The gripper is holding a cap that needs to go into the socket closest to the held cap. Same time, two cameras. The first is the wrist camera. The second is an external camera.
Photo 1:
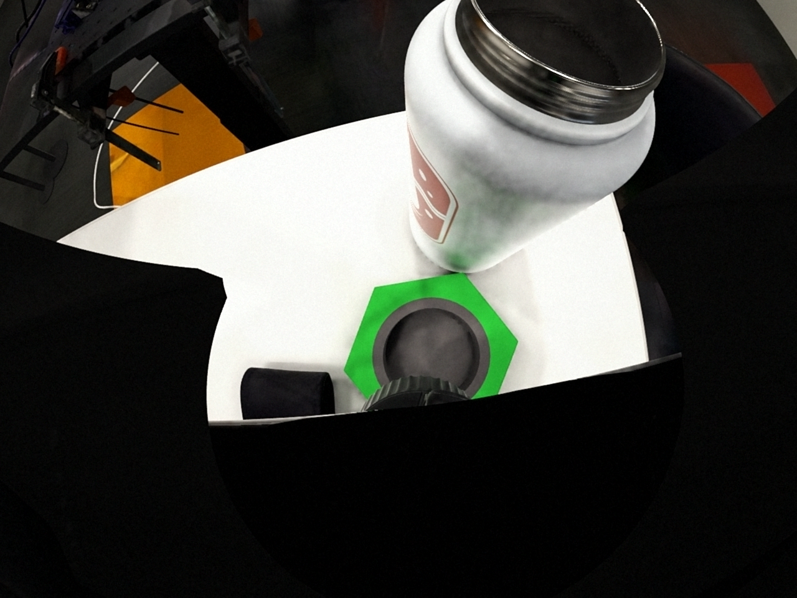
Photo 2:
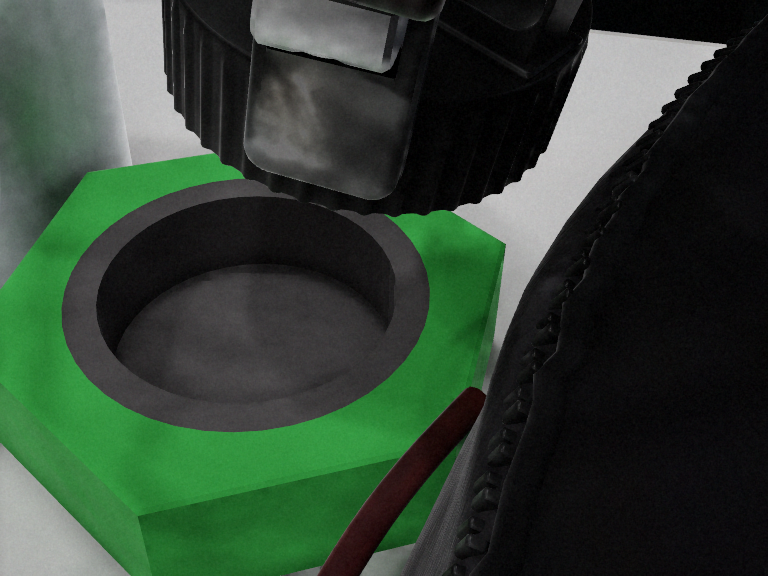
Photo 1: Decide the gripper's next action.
Swing the cap's rear end 9° toward the top of the picture, pivoting on its leading end. Shift the cap 9.5 mm to the right and 33.6 mm toward the top of the picture. Then guide it straight in.
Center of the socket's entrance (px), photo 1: (431, 357)
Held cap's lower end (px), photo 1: (419, 434)
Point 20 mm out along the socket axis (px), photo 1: (433, 360)
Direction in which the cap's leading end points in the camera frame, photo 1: [0.06, -0.12, 0.99]
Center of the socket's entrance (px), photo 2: (248, 289)
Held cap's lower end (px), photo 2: (363, 80)
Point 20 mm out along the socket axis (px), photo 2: (241, 224)
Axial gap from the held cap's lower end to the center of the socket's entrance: 71.6 mm
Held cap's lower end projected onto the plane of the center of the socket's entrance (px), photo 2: (362, 359)
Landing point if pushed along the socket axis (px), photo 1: (418, 402)
